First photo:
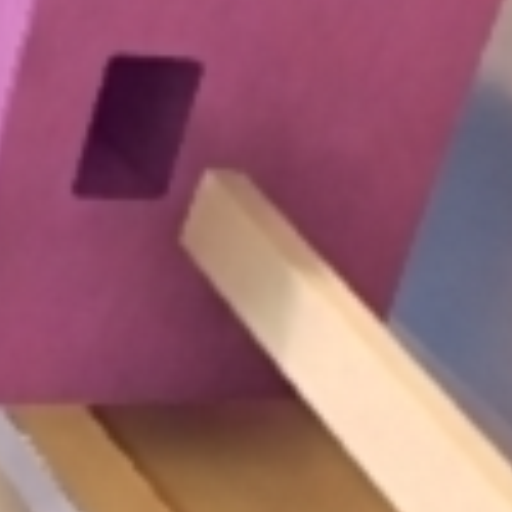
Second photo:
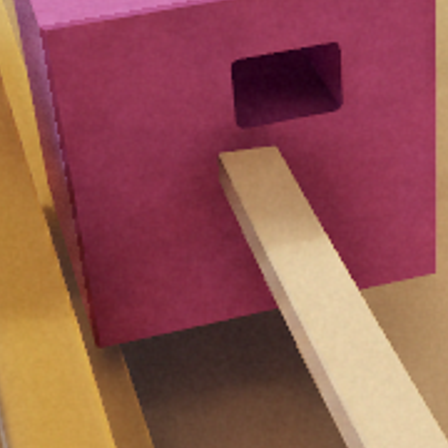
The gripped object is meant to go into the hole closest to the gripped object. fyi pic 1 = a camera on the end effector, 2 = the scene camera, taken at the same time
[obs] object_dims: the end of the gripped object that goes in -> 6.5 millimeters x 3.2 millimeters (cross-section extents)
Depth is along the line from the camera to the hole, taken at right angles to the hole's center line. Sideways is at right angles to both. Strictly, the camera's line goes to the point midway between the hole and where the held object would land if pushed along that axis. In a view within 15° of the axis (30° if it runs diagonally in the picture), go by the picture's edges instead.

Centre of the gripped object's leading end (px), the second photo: (247, 163)
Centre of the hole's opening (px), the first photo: (137, 128)
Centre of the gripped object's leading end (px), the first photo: (211, 207)
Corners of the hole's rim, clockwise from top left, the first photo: (109, 52), (207, 59), (164, 200), (69, 198)
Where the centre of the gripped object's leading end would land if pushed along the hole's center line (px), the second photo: (242, 154)
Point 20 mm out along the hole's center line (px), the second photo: (354, 191)
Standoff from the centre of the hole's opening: 1.9 mm

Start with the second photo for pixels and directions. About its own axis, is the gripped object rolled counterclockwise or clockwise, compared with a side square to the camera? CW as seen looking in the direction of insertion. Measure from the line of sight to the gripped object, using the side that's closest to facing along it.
Clockwise
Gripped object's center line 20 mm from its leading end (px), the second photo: (311, 268)
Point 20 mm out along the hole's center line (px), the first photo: (258, 245)
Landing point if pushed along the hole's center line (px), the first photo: (200, 197)
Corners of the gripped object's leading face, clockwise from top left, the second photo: (216, 153), (277, 144), (277, 174), (218, 183)

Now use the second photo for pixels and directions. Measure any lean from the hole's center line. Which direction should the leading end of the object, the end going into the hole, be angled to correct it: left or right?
right

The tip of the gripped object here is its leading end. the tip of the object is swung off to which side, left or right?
left
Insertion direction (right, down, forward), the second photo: [-0.30, -0.54, 0.78]
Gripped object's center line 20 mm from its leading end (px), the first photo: (326, 326)

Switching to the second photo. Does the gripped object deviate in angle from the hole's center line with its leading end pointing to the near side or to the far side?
Far side

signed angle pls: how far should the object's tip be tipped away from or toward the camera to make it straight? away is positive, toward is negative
-2°

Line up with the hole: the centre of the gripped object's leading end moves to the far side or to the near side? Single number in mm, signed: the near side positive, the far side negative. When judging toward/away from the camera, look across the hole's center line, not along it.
4.1

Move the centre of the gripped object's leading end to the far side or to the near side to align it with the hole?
Near side
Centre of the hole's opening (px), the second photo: (287, 85)

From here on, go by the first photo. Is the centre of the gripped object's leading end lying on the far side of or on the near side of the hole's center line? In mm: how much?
8.2 mm to the far side

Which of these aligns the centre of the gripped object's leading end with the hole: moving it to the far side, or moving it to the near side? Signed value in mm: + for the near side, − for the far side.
8.2
